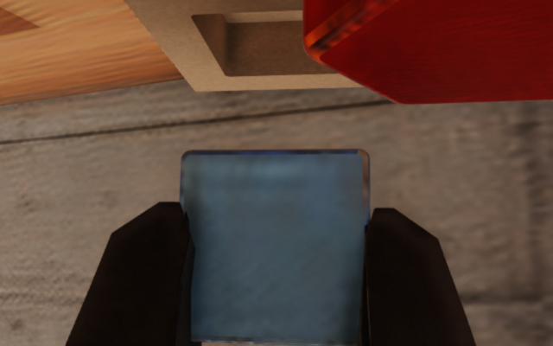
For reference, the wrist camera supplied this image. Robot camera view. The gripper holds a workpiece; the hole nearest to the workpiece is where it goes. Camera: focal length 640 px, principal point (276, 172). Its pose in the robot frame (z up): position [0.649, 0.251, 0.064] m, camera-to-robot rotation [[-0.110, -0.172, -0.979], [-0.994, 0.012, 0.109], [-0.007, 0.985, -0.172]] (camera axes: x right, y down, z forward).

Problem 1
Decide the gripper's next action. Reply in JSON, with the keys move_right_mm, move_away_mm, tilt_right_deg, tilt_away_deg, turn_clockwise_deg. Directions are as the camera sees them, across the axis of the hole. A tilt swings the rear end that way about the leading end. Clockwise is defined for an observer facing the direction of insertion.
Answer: {"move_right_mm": 1.7, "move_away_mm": 12.2, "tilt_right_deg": 1, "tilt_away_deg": -1, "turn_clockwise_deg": 2}

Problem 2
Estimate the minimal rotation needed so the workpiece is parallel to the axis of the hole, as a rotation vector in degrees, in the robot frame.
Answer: [1, 1, 0]

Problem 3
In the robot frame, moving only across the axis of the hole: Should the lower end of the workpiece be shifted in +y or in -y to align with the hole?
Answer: -y

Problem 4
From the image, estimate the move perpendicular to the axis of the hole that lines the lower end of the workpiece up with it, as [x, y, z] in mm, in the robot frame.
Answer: [-12.3, -0.6, 0.0]

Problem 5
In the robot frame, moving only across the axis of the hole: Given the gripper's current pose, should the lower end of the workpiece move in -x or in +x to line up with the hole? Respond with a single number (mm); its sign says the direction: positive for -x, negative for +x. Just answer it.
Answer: 12

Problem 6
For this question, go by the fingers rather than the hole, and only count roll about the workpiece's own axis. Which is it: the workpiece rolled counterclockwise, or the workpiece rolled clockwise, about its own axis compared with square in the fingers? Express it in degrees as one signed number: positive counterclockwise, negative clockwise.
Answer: 6

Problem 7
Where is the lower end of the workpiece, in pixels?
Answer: (285, 163)

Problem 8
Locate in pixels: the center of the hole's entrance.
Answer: (294, 47)

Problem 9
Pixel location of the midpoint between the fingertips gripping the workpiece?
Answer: (277, 238)

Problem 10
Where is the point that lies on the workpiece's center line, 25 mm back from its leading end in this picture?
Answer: (282, 308)

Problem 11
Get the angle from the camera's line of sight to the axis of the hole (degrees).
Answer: 69°

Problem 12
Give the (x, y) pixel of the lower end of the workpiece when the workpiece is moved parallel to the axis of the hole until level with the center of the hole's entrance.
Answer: (286, 22)

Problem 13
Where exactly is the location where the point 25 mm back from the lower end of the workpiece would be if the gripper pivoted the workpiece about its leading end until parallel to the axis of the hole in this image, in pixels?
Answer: (284, 308)
